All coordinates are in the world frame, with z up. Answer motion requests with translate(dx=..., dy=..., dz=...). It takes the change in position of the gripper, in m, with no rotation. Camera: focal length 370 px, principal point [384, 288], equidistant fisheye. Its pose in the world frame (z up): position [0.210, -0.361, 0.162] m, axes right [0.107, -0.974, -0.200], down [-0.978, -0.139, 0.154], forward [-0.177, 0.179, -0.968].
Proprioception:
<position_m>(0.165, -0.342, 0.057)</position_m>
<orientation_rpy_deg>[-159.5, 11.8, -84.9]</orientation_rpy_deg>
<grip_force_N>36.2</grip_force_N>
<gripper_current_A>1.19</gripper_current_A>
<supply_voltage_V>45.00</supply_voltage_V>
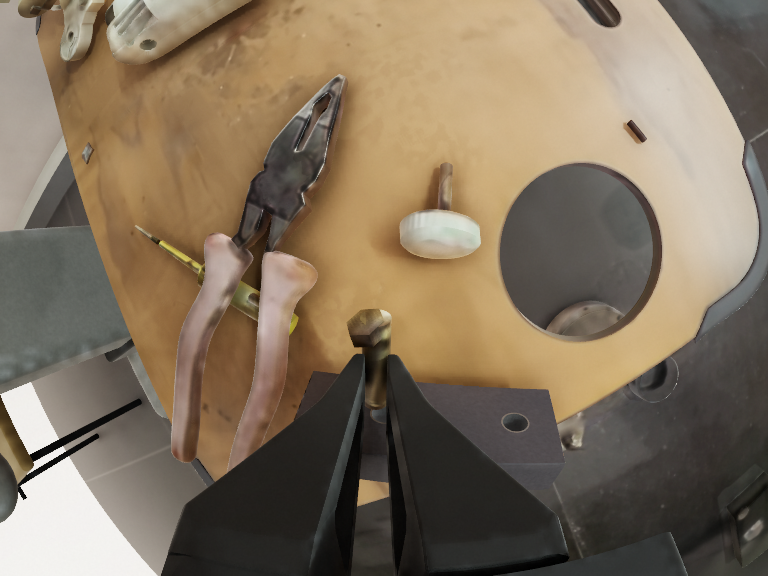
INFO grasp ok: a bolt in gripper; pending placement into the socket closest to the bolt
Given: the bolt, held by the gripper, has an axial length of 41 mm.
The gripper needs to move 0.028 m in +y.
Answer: translate(dx=0.000, dy=0.028, dz=0.000)
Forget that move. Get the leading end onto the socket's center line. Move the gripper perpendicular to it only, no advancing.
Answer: translate(dx=0.001, dy=-0.003, dz=-0.003)
